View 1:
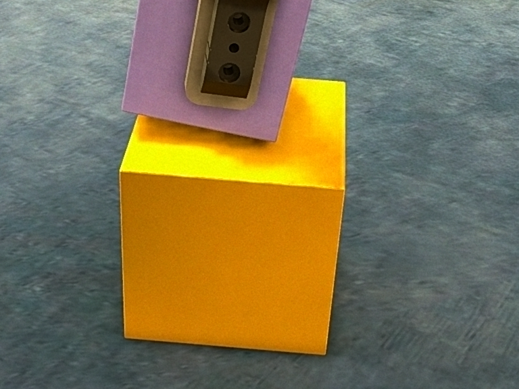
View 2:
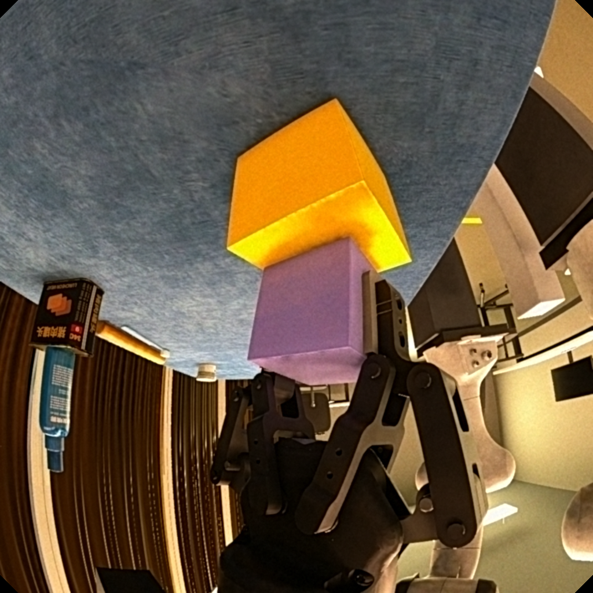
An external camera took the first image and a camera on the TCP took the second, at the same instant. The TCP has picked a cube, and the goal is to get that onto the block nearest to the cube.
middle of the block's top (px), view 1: (241, 122)
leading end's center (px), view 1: (204, 94)
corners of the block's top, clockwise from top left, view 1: (153, 66), (345, 81), (345, 189), (118, 170)
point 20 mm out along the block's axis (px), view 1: (243, 68)
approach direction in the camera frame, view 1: [-0.05, 0.82, 0.57]
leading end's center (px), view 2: (329, 278)
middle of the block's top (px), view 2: (328, 254)
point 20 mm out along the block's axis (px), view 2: (332, 291)
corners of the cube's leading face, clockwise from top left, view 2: (263, 267), (350, 235), (390, 289), (315, 307)
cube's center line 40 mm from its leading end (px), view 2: (325, 351)
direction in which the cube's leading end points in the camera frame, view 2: [0.10, -0.87, 0.49]
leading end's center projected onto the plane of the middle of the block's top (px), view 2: (328, 268)
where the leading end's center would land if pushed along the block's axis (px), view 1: (204, 109)

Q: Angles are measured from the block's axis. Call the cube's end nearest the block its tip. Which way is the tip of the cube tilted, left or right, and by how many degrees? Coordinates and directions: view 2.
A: Right, 8 degrees

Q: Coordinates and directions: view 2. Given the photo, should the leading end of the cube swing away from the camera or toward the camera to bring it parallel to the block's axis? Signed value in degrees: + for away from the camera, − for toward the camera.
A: -6

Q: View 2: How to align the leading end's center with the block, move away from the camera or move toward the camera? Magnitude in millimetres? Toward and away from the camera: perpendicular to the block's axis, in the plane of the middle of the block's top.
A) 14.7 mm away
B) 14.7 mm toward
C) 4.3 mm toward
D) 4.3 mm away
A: B

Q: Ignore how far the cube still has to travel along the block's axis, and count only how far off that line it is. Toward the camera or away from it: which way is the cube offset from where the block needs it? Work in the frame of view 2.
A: Away

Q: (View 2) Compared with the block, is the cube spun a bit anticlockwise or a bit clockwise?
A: anticlockwise
